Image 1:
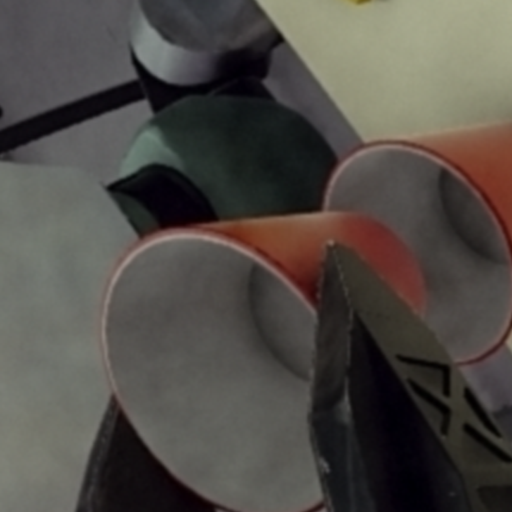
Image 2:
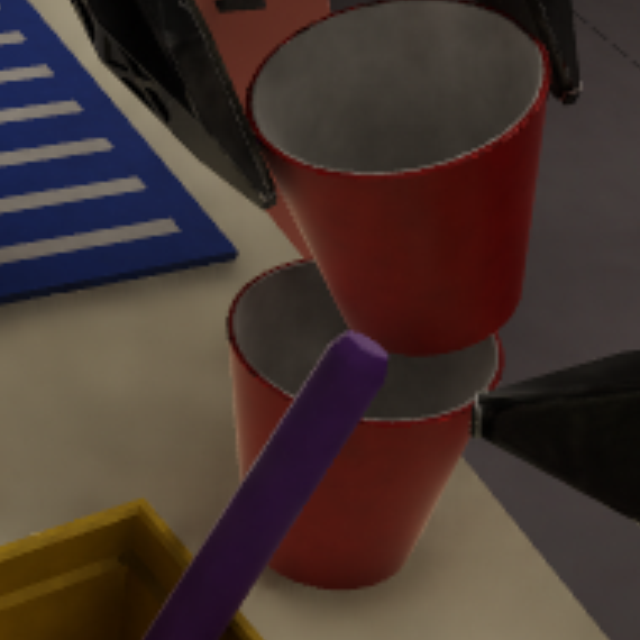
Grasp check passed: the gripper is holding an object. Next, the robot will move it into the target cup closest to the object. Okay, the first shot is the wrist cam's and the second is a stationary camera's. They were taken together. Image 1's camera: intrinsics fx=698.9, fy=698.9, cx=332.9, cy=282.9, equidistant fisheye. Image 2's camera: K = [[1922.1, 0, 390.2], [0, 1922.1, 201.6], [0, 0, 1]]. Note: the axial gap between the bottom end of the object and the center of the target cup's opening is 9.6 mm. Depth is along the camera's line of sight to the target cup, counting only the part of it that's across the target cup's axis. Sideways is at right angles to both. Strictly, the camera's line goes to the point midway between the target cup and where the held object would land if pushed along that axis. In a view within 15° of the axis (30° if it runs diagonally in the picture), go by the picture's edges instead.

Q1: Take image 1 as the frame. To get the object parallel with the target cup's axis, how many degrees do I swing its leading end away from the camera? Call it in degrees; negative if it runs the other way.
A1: -18
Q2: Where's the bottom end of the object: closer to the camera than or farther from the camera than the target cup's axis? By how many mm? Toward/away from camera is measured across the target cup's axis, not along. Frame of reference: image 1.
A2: Farther, 11.2 mm
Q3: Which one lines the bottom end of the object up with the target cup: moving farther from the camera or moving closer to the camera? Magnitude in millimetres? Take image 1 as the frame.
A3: Closer, 11.2 mm
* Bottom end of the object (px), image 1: [351, 289]
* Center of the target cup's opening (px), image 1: [412, 259]
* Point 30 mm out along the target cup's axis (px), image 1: [317, 324]
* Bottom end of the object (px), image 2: [431, 292]
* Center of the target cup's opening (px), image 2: [366, 335]
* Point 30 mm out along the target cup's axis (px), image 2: [392, 204]
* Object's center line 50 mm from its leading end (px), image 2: [396, 81]
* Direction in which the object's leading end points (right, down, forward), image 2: [0.13, 0.77, 0.63]
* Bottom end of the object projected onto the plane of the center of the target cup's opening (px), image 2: [422, 333]
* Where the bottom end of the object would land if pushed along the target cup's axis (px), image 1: [379, 270]
